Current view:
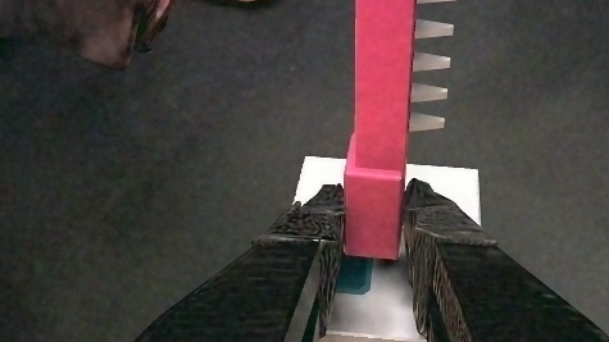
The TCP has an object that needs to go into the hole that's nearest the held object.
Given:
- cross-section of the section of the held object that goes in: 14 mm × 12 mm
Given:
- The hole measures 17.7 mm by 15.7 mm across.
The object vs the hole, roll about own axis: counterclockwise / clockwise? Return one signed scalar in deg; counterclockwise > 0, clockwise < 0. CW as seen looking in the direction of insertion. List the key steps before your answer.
Across its leading end, its midline runs from (347, 233) to (401, 238)
Matched to the hole, that would run from (347, 234) to (401, 238)
So it's rolled about 1° clockwise
Answer: -1
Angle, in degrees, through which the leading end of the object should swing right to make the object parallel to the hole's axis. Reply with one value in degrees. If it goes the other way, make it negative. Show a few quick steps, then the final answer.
Leading end at (374, 236)
50 mm back along its center line: (380, 43)
If it were straight, that would be at (380, 45)
The difference has a component of 0.4 px left
At about 5.47 px/mm, that's 0.4 / 5.47 = 0.1 mm
Its rear end leans asin(0.1 / 50) = 0° that way
Answer: 0
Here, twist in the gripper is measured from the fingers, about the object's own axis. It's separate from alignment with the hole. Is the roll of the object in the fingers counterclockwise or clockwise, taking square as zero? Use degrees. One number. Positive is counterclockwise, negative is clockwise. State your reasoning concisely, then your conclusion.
Across its leading end, its midline runs from (347, 233) to (401, 238)
Square in the fingers, that would run from (347, 235) to (401, 236)
So it's rolled about 5° clockwise
Answer: -5
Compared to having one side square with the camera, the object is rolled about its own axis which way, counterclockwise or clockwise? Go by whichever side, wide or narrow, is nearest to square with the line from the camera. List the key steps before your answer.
Across its leading end, its midline runs from (347, 233) to (401, 238)
Square to the camera, that would run from (347, 235) to (401, 237)
So it's rolled about 5° clockwise
Answer: Clockwise
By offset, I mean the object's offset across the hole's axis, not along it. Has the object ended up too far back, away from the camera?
No
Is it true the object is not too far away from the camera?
Yes
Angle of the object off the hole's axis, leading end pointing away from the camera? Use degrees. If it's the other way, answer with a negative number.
-1
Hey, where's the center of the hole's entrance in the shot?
(334, 256)
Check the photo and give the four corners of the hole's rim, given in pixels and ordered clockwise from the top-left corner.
(308, 225), (371, 230), (364, 289), (295, 283)
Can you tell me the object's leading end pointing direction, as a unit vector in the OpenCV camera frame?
[-0.02, 0.84, 0.54]
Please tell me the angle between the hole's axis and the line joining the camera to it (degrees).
41°
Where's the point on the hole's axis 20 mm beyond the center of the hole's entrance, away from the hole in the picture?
(334, 194)
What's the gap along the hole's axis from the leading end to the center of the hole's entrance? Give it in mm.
11.6 mm
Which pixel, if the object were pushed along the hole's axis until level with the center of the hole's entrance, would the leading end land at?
(373, 271)
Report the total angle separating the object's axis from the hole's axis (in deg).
1°
